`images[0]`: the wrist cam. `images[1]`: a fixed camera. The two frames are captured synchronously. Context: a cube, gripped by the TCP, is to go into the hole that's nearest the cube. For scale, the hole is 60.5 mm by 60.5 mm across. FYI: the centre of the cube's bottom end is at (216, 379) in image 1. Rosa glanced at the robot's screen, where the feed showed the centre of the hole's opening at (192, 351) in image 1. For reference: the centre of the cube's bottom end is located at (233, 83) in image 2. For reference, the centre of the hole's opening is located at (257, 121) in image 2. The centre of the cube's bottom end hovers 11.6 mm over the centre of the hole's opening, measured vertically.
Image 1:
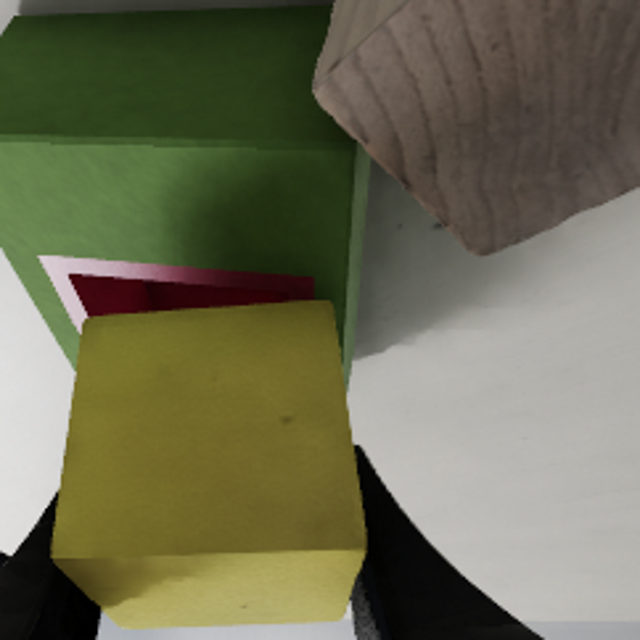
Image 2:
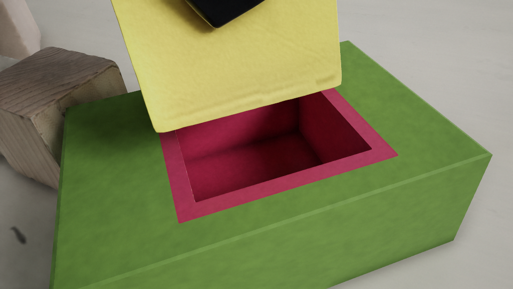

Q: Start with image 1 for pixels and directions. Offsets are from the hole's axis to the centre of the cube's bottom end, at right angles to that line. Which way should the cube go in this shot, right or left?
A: It should go left.

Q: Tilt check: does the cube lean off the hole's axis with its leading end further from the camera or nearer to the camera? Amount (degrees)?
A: Further, 6 degrees

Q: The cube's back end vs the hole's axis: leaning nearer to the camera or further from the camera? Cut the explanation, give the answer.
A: Nearer

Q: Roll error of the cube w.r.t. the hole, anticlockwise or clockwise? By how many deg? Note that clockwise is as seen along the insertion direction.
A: Clockwise, 2 degrees

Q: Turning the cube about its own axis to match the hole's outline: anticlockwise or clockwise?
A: Anticlockwise

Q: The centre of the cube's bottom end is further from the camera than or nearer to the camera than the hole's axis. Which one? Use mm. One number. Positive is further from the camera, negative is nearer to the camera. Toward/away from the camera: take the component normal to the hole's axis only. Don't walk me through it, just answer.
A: -8.0
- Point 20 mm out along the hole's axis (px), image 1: (174, 408)
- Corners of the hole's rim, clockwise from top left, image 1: (65, 272), (289, 291), (296, 416), (125, 392)
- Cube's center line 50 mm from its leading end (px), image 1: (218, 553)
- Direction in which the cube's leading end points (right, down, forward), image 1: [0.00, -0.85, 0.53]
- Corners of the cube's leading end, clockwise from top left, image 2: (153, 82), (283, 50), (342, 85), (155, 135)
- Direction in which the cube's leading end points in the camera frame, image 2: [0.18, 0.87, 0.45]
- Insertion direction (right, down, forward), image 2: [0.08, 0.75, 0.66]
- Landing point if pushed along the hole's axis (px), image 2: (237, 109)
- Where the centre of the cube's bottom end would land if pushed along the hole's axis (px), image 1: (225, 345)

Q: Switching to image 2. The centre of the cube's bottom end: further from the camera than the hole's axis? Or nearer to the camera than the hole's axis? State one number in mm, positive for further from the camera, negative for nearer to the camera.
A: 9.6

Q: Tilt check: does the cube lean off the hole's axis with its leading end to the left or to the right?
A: Right
